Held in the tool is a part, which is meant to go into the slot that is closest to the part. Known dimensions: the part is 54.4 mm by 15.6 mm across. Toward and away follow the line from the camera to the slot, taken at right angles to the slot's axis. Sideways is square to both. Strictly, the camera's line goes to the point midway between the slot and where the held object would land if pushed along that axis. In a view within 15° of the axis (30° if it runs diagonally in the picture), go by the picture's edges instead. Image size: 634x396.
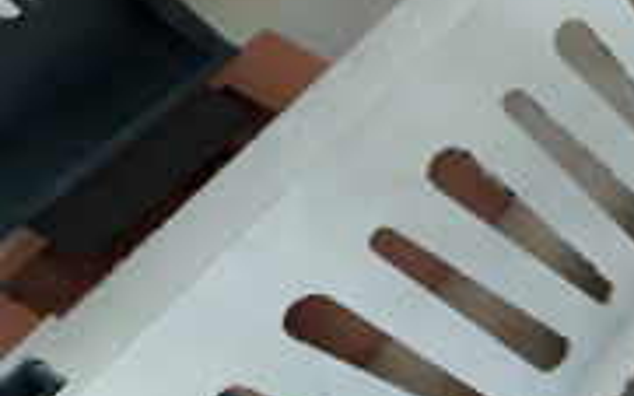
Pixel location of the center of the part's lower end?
(158, 178)

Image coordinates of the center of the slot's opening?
(143, 196)

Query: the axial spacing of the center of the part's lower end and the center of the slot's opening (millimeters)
4.1 mm

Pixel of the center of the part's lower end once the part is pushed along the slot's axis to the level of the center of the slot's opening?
(174, 188)

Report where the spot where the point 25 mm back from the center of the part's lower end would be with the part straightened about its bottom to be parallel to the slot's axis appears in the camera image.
(47, 111)

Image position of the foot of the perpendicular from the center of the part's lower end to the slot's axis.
(126, 187)

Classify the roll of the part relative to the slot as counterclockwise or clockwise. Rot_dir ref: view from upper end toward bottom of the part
Clockwise

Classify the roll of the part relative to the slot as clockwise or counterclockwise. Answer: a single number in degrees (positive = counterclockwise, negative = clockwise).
-2

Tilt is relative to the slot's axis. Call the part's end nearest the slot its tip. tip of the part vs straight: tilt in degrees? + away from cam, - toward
+4°

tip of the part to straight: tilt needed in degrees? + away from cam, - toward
-4°

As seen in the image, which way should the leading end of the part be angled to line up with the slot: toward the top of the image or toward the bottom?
top

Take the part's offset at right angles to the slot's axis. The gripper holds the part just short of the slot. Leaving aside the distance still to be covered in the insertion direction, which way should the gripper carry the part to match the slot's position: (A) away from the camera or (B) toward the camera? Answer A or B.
A
